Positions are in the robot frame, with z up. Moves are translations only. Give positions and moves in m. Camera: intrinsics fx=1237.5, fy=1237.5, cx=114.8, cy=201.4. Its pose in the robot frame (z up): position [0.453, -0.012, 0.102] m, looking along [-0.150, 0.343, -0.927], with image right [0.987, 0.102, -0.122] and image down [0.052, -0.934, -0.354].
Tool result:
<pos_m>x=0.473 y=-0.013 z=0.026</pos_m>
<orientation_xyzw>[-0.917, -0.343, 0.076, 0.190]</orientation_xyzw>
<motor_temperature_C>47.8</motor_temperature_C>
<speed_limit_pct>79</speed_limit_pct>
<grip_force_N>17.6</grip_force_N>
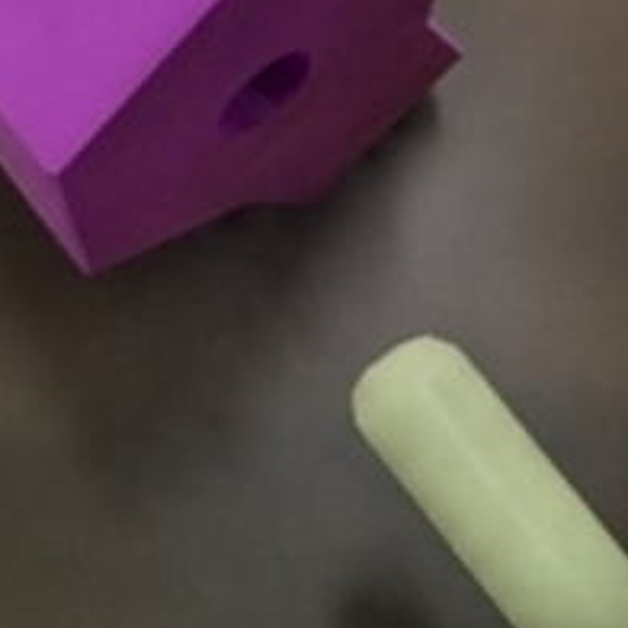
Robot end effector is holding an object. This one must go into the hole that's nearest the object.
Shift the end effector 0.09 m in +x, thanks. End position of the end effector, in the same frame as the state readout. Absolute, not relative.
x=0.563 y=-0.013 z=0.026
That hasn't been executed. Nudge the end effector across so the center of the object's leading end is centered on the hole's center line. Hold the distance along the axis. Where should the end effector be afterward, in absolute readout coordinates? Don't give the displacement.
x=0.477 y=-0.009 z=0.024
